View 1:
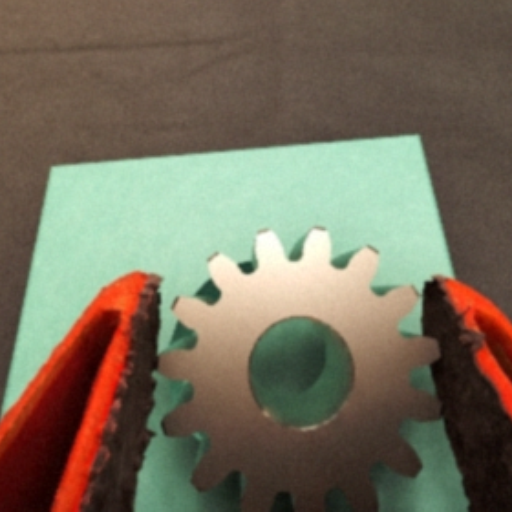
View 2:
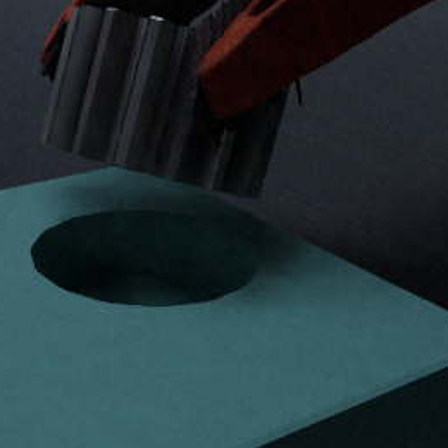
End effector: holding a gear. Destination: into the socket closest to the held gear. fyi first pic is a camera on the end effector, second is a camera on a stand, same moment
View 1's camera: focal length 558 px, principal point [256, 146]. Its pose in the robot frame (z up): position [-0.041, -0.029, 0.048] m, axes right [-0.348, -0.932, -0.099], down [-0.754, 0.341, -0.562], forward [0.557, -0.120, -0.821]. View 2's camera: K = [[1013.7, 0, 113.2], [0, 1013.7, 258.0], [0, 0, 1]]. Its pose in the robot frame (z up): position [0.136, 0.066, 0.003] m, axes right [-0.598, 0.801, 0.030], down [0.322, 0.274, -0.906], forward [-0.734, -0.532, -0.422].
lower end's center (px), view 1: [286, 352]
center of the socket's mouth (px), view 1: [266, 352]
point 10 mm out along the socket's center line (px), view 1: [262, 340]
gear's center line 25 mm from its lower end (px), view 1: [300, 371]
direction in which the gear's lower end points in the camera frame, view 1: [-0.03, 0.25, 0.97]
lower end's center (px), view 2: [149, 170]
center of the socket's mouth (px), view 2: [145, 253]
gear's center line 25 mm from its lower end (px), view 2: [183, 39]
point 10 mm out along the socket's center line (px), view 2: [147, 204]
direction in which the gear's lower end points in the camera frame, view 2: [-0.25, 0.96, 0.13]
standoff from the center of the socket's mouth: 14.2 mm
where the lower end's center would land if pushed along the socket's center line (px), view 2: [145, 240]
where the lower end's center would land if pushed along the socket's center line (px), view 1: [290, 370]
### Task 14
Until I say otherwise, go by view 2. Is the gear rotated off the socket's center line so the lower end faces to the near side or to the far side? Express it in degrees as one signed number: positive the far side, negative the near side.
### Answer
-18
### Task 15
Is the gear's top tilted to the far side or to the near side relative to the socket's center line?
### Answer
far side
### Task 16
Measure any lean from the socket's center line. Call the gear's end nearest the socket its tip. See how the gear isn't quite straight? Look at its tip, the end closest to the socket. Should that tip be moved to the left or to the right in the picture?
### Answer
Right
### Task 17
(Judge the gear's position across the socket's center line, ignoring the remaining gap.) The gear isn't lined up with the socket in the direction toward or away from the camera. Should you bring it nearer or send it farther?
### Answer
Nearer
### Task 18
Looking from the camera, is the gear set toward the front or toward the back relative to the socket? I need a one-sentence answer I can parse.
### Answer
It is set toward the back.
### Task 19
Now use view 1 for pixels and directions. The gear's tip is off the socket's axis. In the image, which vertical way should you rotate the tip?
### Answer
Down
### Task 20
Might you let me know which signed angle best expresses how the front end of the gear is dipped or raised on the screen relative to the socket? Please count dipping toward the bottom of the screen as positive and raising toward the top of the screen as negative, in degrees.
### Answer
-20°
